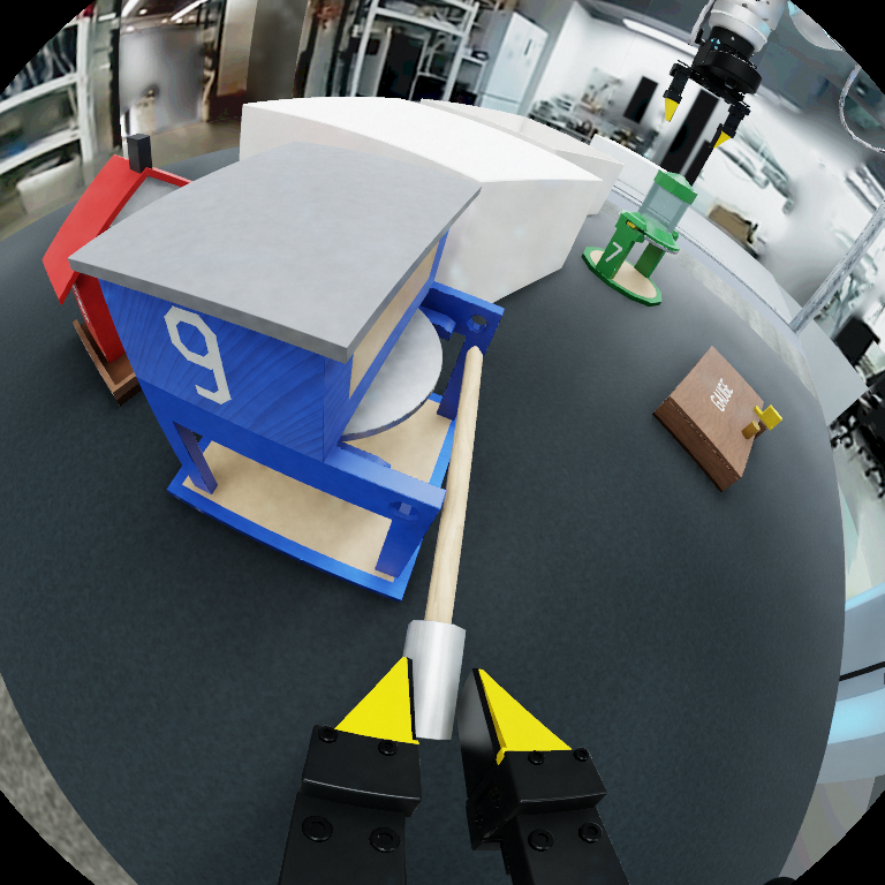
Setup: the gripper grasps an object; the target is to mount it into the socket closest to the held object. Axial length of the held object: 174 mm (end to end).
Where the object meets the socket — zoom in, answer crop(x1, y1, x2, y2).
crop(430, 270, 550, 390)
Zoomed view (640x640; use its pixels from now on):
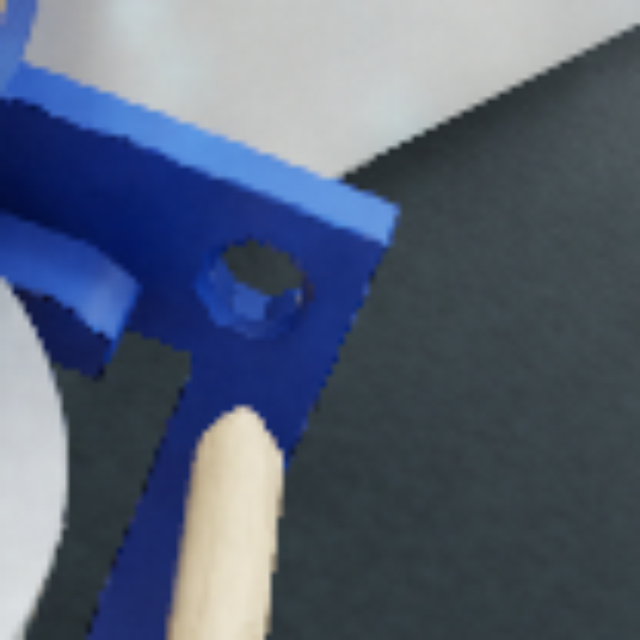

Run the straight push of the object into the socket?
Not yet. Swing the object's rear end 8 deg left and 3 deg farther from the camera, pivoting on its leading end. Move the object 3.7 mm left and 2.2 mm closer to the camera. Then slide it straight in.
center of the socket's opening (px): (255, 288)
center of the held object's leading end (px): (242, 421)
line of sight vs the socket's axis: 35 deg
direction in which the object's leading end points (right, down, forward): [0.14, -0.77, 0.62]
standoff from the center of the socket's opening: 19.0 mm
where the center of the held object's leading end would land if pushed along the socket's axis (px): (281, 316)
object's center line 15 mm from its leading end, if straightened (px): (207, 516)
